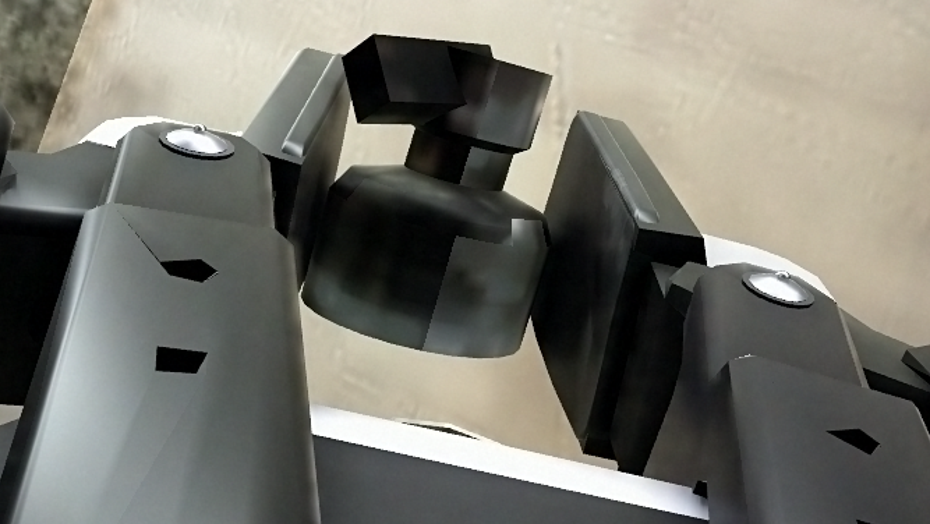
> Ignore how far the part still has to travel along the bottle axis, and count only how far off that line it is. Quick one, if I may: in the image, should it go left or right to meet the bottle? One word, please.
right
